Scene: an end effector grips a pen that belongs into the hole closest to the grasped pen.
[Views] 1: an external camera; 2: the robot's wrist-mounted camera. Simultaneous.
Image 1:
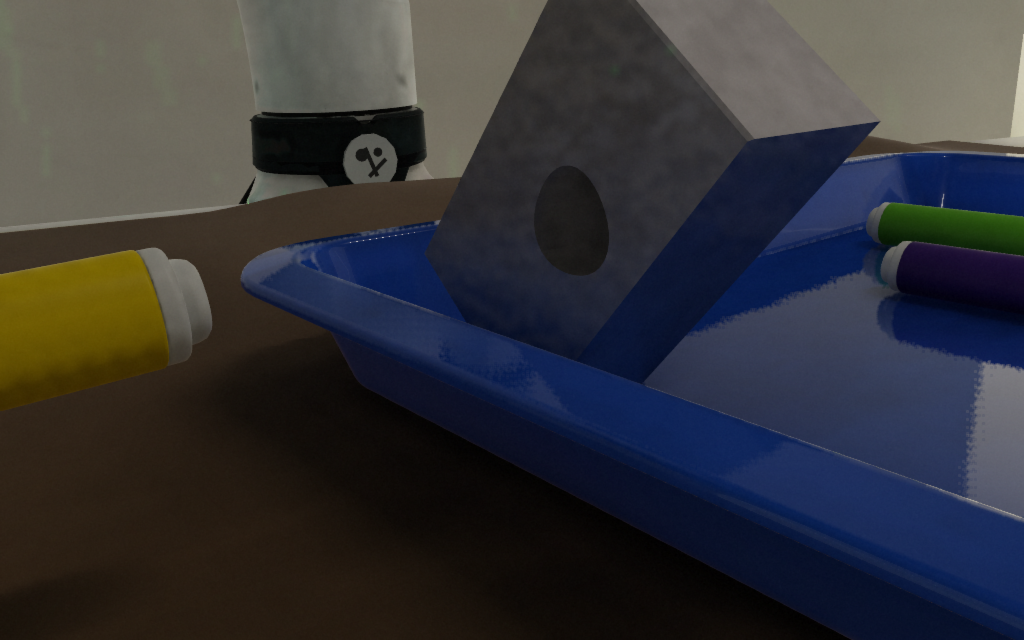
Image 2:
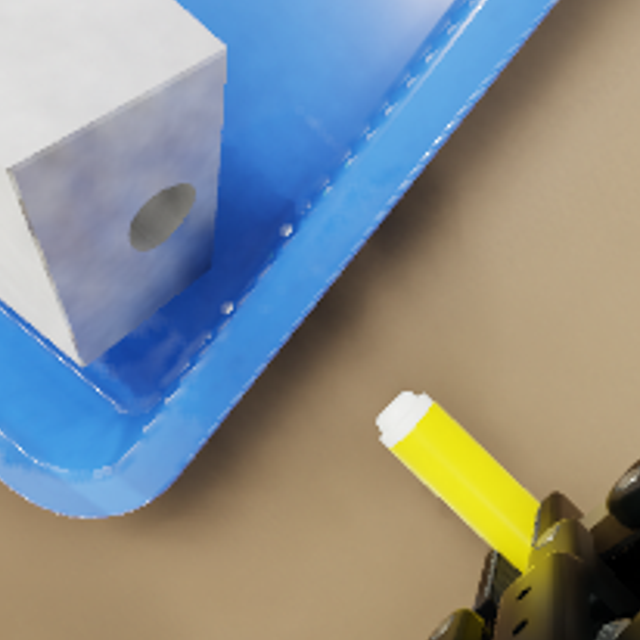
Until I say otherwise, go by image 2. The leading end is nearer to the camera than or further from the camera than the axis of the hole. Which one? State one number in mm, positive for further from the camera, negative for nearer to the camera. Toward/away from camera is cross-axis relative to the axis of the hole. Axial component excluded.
-0.3
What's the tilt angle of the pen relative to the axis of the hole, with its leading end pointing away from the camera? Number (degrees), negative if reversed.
-3
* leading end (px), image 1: [200, 299]
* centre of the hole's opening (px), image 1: [569, 223]
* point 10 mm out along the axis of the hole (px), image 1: [526, 231]
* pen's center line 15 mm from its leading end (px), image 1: [78, 327]
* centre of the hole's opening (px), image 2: [162, 217]
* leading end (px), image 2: [389, 405]
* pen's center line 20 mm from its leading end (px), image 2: [450, 463]
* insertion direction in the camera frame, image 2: [-0.75, -0.66, -0.05]
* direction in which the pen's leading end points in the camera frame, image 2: [-0.72, -0.69, -0.11]
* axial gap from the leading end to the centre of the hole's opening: 67.2 mm
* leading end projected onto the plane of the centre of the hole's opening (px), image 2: [166, 212]
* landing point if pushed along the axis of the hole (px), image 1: [576, 225]
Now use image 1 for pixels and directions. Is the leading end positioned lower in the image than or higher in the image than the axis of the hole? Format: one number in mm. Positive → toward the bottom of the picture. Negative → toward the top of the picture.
0.6
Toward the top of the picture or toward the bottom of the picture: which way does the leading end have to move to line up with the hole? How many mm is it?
0.6 mm up
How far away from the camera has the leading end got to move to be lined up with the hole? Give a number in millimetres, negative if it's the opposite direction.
1.6
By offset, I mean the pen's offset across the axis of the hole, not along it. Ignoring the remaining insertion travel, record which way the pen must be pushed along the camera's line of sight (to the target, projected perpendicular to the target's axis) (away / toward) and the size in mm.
Away, 1.6 mm
